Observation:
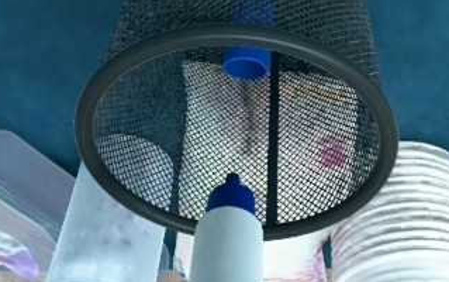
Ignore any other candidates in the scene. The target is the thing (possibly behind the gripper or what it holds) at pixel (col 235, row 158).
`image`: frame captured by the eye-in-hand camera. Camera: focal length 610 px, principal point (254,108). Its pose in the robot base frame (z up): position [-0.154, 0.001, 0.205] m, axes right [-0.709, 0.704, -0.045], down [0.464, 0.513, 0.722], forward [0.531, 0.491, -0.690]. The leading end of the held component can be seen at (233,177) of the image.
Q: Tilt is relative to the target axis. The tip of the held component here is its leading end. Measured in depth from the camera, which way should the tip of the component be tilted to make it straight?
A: Toward the camera
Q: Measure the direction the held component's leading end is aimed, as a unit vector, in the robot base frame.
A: [0.23, 0.18, -0.96]
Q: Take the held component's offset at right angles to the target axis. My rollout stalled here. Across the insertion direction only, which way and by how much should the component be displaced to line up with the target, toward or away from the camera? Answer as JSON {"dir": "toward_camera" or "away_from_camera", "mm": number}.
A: {"dir": "toward_camera", "mm": 4.5}
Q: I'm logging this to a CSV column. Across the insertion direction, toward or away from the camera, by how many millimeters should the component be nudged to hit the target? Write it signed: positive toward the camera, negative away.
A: 4.5
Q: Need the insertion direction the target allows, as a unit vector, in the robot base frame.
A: [0.00, 0.00, -1.00]
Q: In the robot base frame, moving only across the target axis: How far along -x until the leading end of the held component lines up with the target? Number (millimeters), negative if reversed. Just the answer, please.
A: 3.5
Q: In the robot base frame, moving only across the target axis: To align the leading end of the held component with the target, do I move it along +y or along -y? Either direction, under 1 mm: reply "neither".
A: -y
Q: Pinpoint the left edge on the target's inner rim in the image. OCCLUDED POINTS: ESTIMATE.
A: (87,146)
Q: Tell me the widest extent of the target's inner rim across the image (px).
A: 297
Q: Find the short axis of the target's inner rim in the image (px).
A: 189
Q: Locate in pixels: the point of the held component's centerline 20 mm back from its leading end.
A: (229,223)
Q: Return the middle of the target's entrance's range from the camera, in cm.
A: 17.2 cm
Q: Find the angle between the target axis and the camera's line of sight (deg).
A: 51
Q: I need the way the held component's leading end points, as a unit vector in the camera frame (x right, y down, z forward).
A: [0.01, -0.49, 0.87]
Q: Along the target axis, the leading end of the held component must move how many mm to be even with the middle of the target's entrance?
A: 3.2 mm
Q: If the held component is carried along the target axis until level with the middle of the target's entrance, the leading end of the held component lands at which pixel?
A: (233,168)
